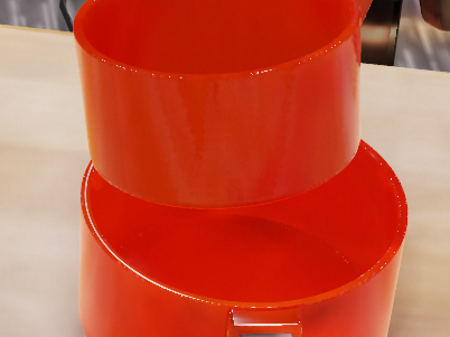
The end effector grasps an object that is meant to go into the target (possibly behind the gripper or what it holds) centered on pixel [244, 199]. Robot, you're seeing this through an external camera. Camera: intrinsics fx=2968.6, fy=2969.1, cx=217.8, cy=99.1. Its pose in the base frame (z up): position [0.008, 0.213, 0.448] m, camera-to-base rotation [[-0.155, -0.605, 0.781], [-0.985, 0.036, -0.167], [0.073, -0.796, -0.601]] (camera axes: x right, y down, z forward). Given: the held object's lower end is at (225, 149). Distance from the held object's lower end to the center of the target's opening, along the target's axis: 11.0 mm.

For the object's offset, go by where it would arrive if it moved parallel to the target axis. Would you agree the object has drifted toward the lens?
No
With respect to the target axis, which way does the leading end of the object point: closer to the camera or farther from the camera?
Closer
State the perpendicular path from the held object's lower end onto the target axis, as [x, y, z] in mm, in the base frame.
[-4.5, -4.5, 0.0]
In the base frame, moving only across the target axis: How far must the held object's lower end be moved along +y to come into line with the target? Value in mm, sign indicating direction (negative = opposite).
-4
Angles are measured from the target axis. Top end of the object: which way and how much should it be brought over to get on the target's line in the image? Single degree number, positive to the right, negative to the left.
8.3°
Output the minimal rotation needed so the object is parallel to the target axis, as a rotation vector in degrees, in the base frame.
[6, -12, 0]
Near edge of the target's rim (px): (235, 301)
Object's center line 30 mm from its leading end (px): (217, 25)
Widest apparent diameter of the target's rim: 309 px
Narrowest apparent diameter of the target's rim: 194 px
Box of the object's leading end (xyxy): [91, 90, 359, 212]
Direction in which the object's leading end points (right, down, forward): [0.06, 0.90, 0.44]
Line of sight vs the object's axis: 63.2 degrees
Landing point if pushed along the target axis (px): (221, 187)
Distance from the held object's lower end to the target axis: 6 mm
